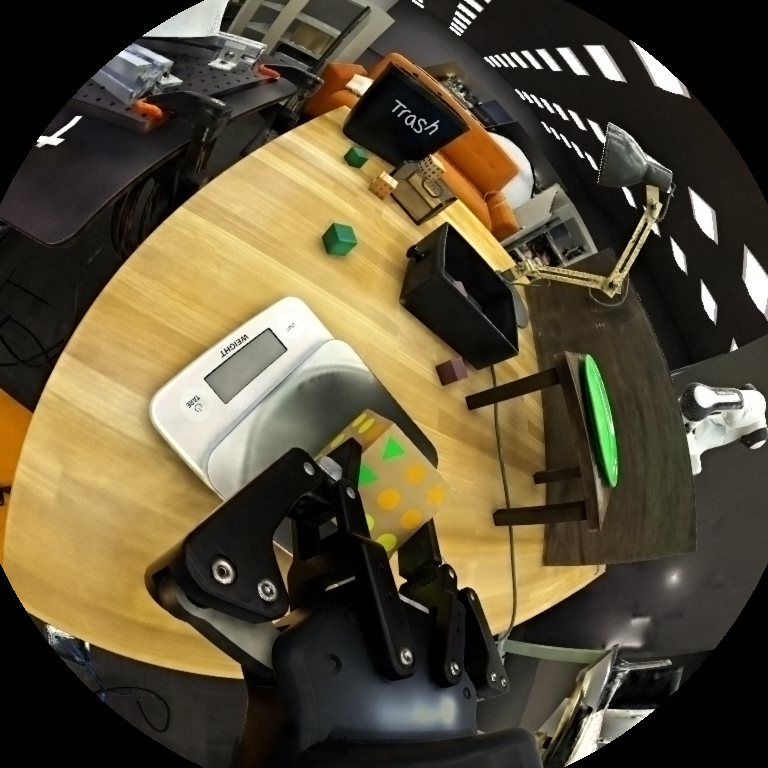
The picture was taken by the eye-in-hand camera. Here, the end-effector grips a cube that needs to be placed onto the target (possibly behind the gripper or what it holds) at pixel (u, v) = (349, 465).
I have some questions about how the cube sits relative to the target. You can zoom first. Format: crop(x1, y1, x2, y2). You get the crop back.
crop(140, 230, 560, 650)
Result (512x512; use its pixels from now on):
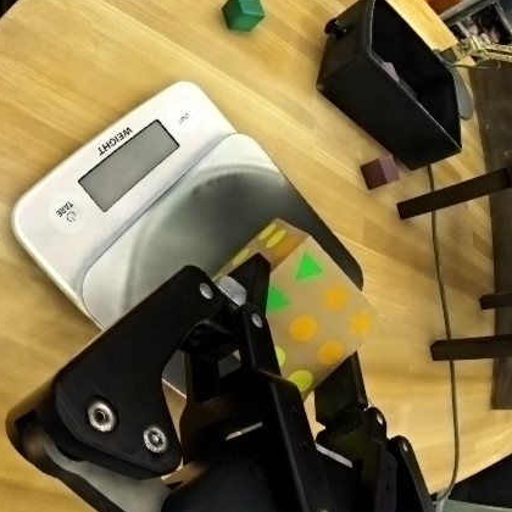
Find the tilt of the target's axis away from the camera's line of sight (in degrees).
33
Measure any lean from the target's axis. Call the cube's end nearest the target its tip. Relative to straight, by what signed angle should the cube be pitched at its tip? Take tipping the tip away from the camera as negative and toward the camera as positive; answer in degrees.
+24°
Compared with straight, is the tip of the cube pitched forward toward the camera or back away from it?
The tip is pitched back away from the camera.
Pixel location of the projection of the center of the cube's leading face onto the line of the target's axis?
(271, 285)
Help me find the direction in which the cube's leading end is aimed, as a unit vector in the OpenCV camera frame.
[-0.29, -0.04, 0.96]
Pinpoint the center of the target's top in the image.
(255, 287)
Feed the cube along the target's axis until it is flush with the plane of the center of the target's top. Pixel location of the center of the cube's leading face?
(256, 289)
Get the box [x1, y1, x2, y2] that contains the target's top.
[65, 121, 370, 453]
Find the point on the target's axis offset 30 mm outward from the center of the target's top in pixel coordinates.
(286, 283)
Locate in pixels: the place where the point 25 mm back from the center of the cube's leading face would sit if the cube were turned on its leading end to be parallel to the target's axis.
(302, 284)
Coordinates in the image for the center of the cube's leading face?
(272, 287)
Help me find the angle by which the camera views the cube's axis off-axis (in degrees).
22
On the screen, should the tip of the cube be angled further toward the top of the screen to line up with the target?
No
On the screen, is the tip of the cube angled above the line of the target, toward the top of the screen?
Yes
